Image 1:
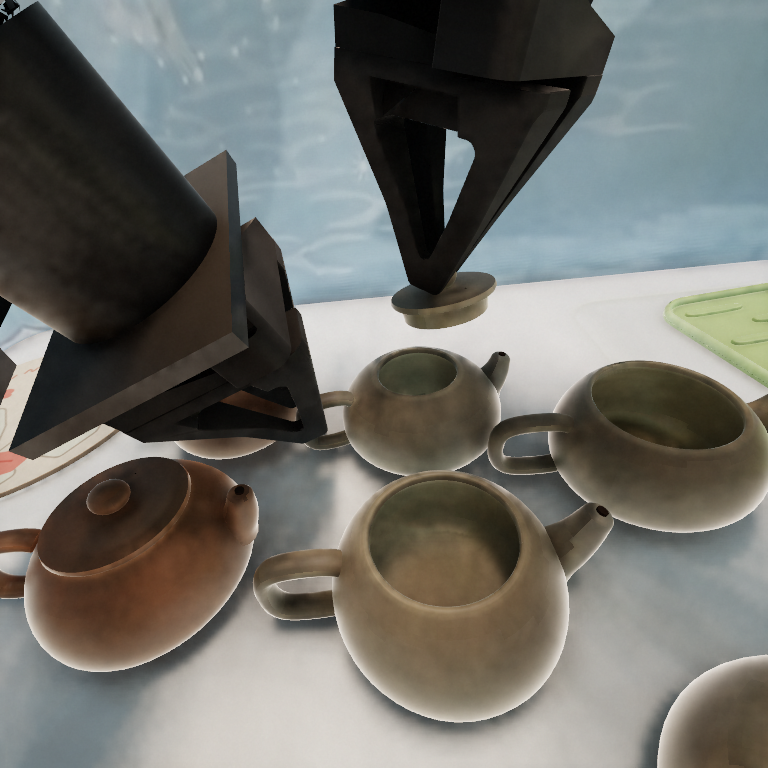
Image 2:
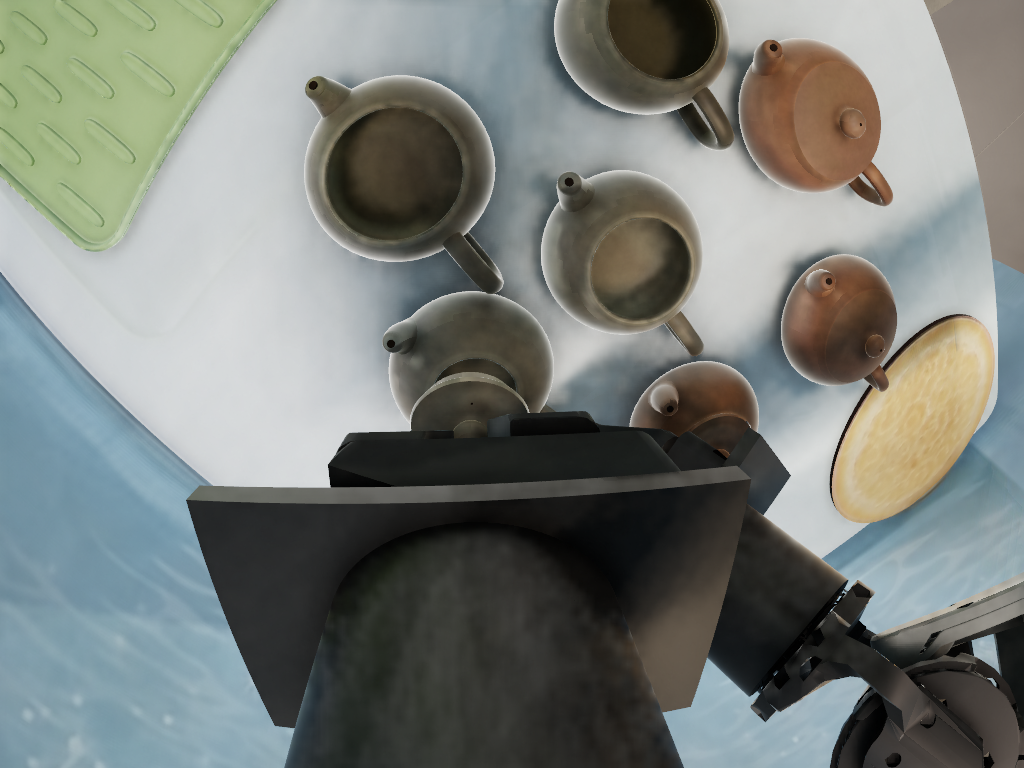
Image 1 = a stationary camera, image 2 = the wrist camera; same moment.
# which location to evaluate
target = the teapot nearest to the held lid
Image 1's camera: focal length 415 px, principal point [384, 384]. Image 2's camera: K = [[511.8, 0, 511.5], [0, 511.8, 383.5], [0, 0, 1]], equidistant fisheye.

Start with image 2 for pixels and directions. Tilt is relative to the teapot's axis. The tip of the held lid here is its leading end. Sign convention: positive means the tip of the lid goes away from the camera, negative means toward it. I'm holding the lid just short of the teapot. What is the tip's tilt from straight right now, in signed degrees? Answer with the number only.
-10

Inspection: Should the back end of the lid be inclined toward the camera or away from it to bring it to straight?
The back end should be inclined 10° toward the camera.

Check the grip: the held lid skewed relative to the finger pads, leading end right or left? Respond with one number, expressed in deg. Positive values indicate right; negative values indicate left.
-1

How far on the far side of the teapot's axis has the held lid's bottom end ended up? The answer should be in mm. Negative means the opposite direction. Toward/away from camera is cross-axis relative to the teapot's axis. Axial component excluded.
-16

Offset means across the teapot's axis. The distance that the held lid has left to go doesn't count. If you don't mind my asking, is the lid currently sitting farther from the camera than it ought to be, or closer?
closer

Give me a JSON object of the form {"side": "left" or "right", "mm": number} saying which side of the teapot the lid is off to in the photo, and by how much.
{"side": "left", "mm": 3}
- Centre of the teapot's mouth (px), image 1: [416, 370]
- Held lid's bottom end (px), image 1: [445, 312]
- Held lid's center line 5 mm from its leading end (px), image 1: [444, 301]
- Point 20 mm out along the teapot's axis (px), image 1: [413, 335]
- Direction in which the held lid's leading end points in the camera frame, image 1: [0.23, 0.85, 0.46]
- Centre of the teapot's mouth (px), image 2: [474, 398]
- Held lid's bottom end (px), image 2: [469, 408]
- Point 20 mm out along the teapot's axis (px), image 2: [477, 422]
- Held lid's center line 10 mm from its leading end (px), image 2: [470, 426]
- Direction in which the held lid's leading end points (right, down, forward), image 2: [-0.09, -0.63, 0.77]
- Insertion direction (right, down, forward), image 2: [-0.11, -0.49, 0.86]
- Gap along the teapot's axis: 34 mm
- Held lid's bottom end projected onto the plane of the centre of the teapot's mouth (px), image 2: [466, 367]
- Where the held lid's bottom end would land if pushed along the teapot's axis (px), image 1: [447, 376]
